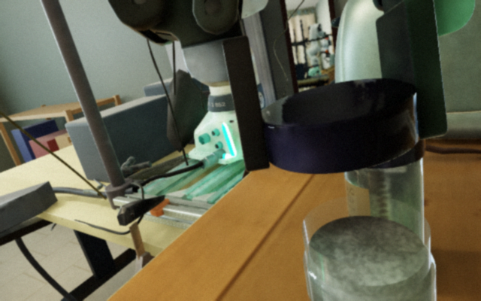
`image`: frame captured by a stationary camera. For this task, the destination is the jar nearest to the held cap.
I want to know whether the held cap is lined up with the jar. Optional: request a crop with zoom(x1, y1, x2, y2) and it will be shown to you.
zoom(180, 11, 470, 301)
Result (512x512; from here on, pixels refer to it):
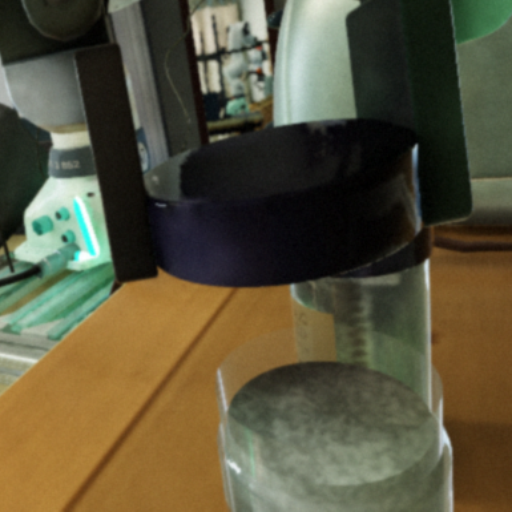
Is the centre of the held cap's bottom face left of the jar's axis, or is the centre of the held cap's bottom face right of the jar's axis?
left
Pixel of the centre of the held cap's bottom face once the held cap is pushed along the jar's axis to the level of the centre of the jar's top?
[297, 412]
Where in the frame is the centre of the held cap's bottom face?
[277, 227]
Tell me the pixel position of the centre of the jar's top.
[324, 413]
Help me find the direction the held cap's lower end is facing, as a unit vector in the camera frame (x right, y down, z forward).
[0.25, 0.91, 0.34]
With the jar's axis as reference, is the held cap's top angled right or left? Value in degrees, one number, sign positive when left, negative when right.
3
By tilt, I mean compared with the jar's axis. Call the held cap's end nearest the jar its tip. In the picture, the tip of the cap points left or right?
right
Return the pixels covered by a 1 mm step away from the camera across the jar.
3.3
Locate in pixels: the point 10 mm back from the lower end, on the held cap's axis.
[268, 172]
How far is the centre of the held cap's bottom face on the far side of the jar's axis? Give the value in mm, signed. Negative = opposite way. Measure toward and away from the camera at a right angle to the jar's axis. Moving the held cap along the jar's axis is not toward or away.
0.5
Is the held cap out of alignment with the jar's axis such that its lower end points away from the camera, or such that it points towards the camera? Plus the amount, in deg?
2° away
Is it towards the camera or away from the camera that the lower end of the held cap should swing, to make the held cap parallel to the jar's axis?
towards
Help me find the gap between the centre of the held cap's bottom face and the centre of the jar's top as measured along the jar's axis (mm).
38.5
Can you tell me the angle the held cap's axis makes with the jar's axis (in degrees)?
3
